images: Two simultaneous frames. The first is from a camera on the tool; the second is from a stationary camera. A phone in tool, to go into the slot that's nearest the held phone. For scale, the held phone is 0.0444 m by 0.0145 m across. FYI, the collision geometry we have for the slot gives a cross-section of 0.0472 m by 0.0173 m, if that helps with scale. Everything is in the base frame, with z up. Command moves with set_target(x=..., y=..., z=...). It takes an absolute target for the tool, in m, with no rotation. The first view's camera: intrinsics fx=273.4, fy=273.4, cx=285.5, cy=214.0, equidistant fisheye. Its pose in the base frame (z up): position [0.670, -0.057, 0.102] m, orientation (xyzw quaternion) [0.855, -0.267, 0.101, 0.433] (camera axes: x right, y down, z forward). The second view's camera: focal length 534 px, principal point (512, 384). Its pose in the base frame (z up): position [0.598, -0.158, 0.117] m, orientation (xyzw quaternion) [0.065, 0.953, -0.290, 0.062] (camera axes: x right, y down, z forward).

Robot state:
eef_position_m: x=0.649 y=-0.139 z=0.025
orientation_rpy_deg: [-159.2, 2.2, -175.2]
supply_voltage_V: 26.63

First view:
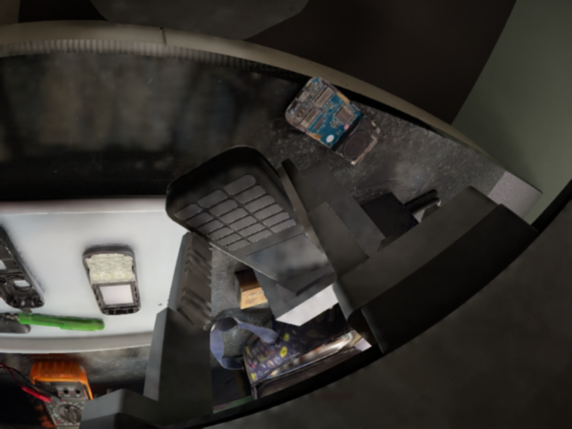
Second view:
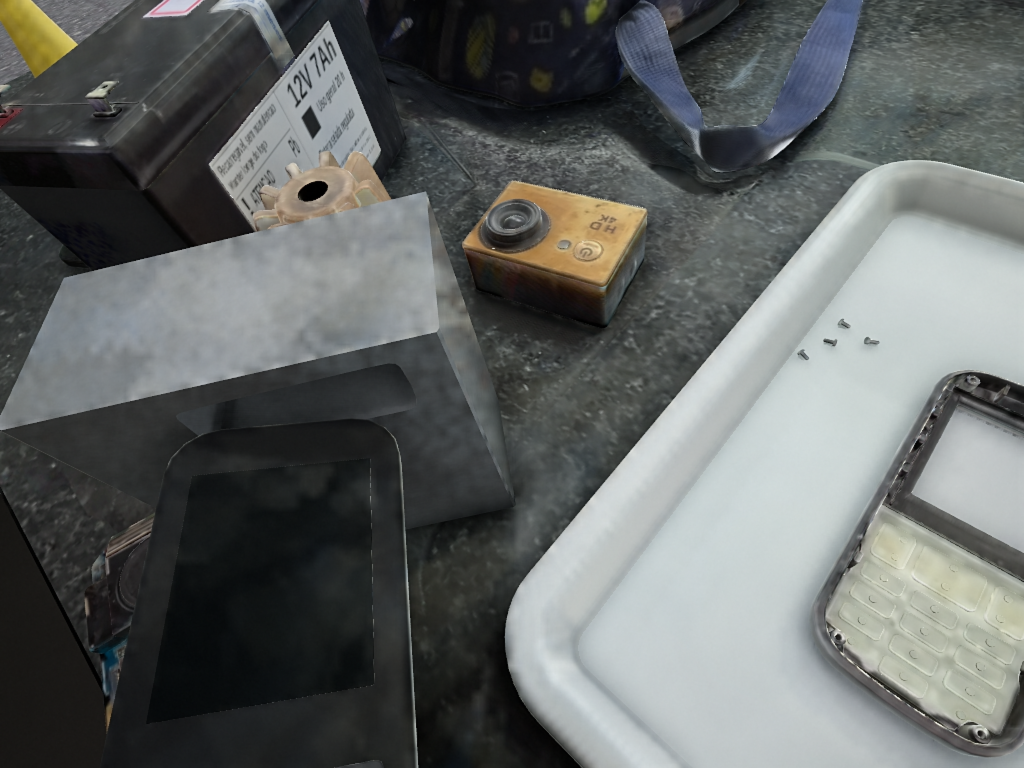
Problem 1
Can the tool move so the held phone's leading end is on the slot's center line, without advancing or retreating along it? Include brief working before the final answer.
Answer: Now at x=0.649 y=-0.139 z=0.025
Move by x=-0.004 y=0.000 z=0.006
x: 0.649 - 0.004 = 0.645
y: -0.139 + 0.000 = -0.139
z: 0.025 + 0.006 = 0.031
Answer: set_target(x=0.645, y=-0.139, z=0.031)
